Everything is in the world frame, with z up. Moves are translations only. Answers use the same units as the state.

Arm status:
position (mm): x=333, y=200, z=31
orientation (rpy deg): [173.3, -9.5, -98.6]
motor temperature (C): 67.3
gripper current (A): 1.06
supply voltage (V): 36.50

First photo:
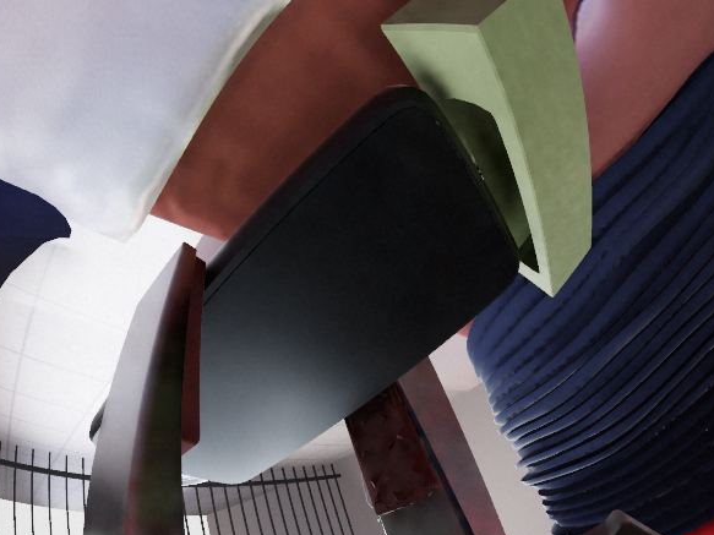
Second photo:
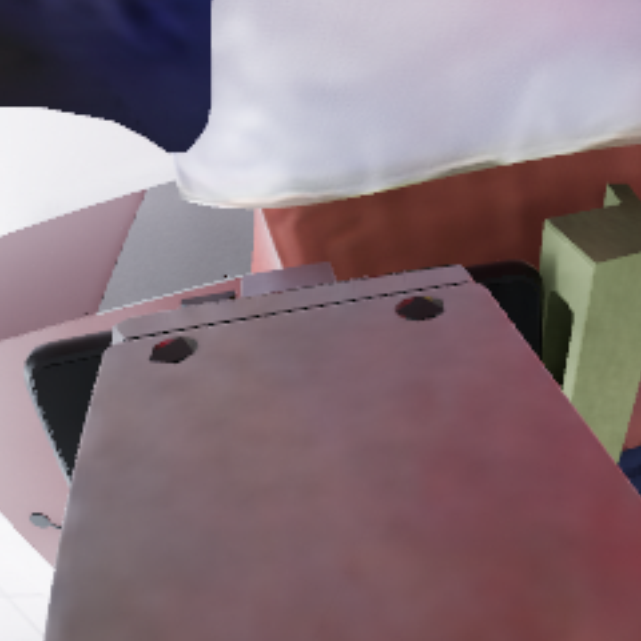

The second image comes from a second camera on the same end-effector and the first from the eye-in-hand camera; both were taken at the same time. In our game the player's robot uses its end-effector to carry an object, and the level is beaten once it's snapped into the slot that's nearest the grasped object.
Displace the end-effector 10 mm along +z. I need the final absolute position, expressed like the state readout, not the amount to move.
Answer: x=333, y=200, z=41
